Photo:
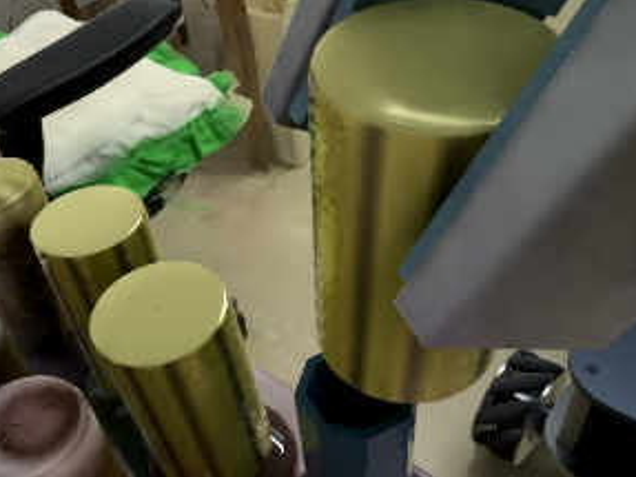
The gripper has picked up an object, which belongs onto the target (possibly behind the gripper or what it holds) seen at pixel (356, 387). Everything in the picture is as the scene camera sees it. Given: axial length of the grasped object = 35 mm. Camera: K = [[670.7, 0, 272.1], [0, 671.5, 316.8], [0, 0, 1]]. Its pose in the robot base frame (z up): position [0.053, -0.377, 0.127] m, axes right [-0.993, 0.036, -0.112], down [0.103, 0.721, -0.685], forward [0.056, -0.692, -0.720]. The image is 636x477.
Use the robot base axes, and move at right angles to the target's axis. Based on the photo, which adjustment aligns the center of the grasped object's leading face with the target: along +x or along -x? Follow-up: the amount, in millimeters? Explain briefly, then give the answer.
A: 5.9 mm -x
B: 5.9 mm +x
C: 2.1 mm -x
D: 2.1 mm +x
Move right ≈ -5.9 mm, along [-0.99, 0.15, 0.00]
Move to the far side ≈ -0.6 mm, along [-0.15, -0.99, 0.00]
x: -5.9 × -0.99 + -0.6 × -0.15 = 5.9 mm
So: B
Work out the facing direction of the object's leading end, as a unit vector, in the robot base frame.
[0.04, -0.08, -1.00]
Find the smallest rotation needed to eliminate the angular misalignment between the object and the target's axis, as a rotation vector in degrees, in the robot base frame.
[5, 2, 0]
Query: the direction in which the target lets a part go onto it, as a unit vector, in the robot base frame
[0.00, 0.00, -1.00]
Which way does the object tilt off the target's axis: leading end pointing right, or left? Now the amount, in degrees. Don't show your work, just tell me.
3° left
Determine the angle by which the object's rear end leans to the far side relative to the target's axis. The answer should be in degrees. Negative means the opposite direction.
-4
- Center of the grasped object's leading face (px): (404, 330)
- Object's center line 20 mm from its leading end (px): (421, 201)
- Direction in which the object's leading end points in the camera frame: [0.07, 0.63, 0.77]
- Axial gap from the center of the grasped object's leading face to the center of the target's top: 10.6 mm
